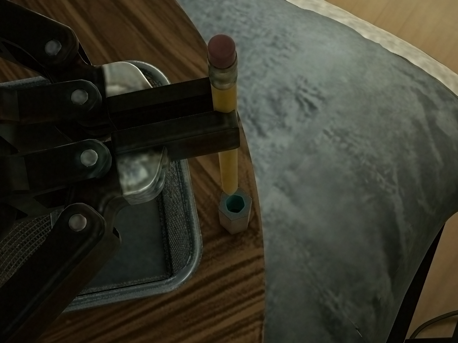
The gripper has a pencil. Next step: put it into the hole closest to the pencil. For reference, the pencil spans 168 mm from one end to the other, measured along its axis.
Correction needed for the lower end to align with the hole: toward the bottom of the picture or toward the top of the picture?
Down

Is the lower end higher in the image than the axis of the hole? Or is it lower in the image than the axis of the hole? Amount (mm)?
Higher, 3.1 mm

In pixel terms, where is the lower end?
(230, 194)

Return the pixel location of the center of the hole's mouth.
(235, 203)

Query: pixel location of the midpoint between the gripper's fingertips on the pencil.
(232, 112)

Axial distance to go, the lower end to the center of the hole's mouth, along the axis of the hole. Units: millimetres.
Unclear from nearly end-on: probably 3 to 36 mm. A side view would settle it.

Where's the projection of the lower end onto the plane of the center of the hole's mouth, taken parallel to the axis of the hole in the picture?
(230, 197)

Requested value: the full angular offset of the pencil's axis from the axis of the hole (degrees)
0°
